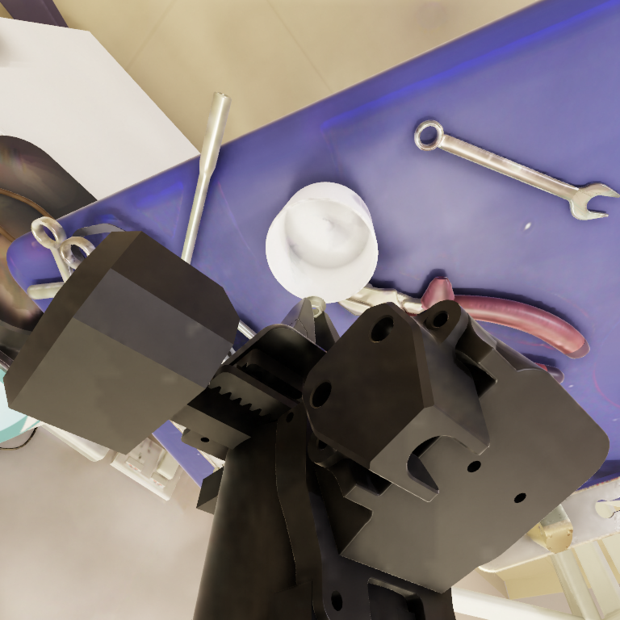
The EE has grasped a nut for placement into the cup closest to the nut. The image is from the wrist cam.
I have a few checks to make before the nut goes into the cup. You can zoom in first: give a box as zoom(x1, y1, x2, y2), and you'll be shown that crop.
zoom(160, 120, 440, 400)
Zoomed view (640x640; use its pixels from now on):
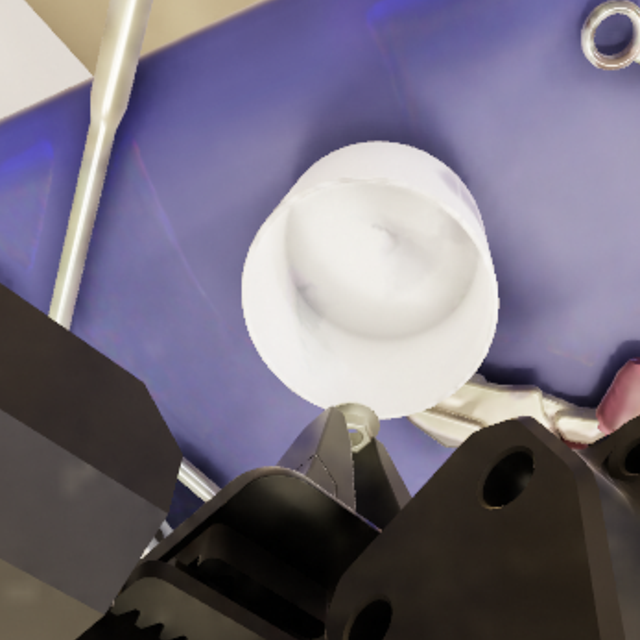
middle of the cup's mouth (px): [367, 308]
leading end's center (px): [351, 424]
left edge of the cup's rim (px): [245, 280]
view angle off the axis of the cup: 25°
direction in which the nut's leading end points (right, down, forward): [0.01, -0.62, 0.78]
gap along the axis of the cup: 26.0 mm
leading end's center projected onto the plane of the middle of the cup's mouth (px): [362, 373]

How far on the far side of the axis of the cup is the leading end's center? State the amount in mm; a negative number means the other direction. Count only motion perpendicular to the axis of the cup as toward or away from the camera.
19.0

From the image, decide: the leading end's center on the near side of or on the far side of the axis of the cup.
far side

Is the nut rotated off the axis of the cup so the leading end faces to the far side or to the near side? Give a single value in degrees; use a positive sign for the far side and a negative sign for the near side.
-4

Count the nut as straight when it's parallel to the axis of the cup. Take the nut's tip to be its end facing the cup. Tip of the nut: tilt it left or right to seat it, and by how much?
Right by 7°
